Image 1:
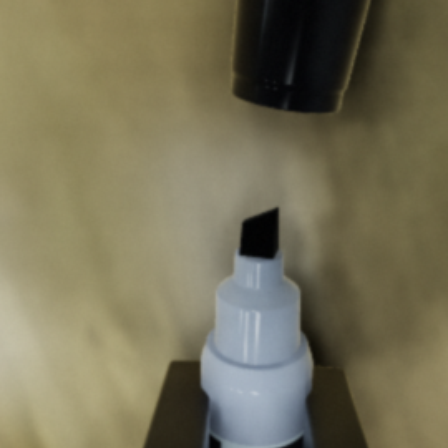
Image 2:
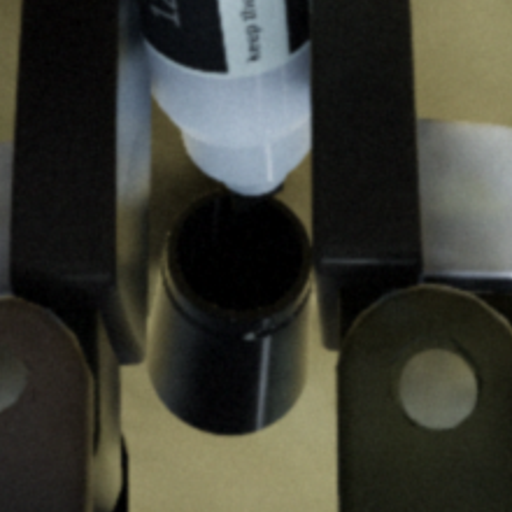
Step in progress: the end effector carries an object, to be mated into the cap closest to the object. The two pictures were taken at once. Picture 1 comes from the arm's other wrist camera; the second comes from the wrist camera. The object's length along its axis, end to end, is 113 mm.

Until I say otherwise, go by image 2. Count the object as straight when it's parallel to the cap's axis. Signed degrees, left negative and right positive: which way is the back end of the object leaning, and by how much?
-8°

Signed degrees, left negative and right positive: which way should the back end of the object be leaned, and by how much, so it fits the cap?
+8°

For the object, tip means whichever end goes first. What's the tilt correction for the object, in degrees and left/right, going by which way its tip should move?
8° left

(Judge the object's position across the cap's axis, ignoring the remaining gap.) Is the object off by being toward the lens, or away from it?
Toward the lens, 3.1 mm.

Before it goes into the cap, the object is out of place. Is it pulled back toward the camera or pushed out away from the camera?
Pulled back
